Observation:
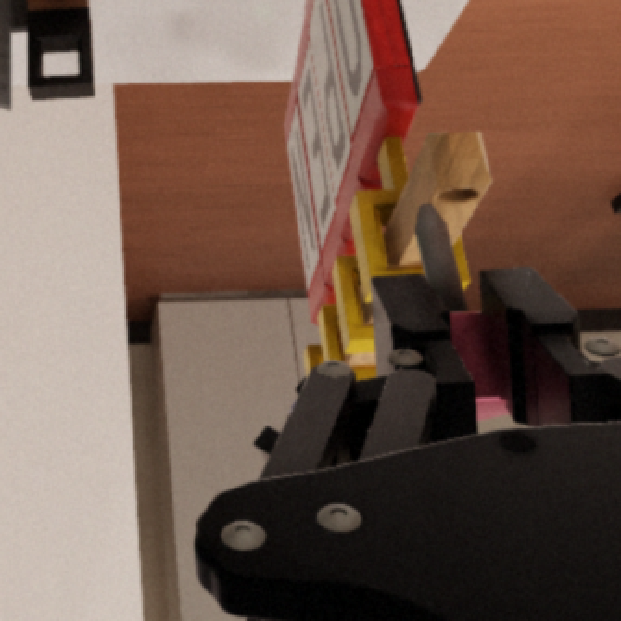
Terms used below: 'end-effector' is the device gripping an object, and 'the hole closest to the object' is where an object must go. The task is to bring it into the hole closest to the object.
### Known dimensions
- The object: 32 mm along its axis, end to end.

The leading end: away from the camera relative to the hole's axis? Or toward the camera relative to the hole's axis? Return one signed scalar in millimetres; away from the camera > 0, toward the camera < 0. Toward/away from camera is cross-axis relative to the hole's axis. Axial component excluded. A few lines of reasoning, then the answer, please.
Leading end at (425, 205), hole at (458, 195)
Gap along the axis ≈ 2.3 mm
Pushed straight in, it lands at (422, 191)
Its miss has a component of 8.6 px toward the camera
Scale that way ≈ 1.85 px/mm
Offset = 8.6 / 1.85 = 4.6 mm
Answer: -4.6
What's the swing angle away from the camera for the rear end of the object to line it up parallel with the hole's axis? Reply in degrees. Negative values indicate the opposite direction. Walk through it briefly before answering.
If it were straight, the object would be seen about 73° from end-on
It's seen about 70° from end-on
Its rear end leans 73 - 70 = 3° toward the camera, so its leading end points away from the camera
Answer: 3
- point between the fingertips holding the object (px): (452, 320)
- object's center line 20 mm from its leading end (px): (454, 329)
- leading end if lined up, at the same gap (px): (461, 209)
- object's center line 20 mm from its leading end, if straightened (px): (451, 331)
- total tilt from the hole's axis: 3°
